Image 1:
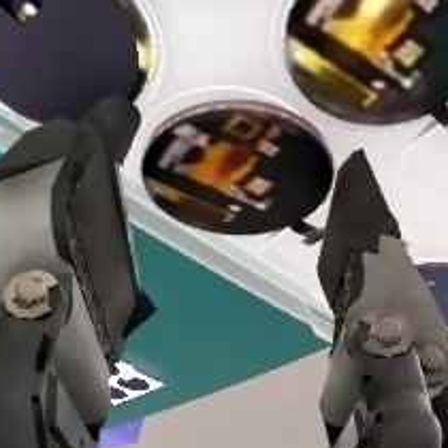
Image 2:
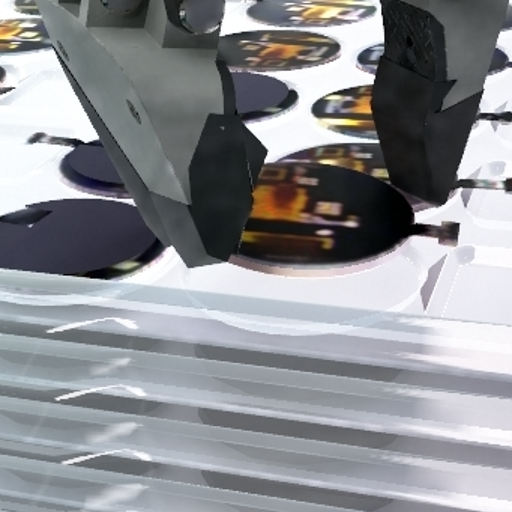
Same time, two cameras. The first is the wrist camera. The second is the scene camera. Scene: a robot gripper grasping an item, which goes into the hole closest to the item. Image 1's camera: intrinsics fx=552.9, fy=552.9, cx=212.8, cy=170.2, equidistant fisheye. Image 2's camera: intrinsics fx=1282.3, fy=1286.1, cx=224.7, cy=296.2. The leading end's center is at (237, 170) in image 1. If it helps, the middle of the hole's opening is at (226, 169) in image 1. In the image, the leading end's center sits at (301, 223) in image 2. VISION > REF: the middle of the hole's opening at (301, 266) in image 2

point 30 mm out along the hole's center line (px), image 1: (219, 263)
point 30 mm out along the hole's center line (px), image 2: (300, 124)
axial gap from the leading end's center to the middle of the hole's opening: 6.7 mm
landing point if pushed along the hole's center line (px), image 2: (301, 253)
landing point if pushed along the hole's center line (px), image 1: (238, 152)

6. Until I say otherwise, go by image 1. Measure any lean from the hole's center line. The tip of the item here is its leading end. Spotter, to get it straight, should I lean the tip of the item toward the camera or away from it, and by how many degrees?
Away from the camera, 5.8°

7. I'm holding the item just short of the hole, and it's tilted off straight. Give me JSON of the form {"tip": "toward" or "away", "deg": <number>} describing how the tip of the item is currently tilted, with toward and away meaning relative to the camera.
{"tip": "toward", "deg": 5.8}

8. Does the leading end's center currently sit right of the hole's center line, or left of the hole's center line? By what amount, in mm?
right, 2.8 mm

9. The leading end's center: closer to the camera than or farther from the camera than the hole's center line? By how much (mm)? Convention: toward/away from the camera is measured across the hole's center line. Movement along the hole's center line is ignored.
closer, 6.1 mm

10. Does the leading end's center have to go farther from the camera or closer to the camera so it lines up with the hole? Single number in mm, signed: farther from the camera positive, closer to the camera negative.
6.1
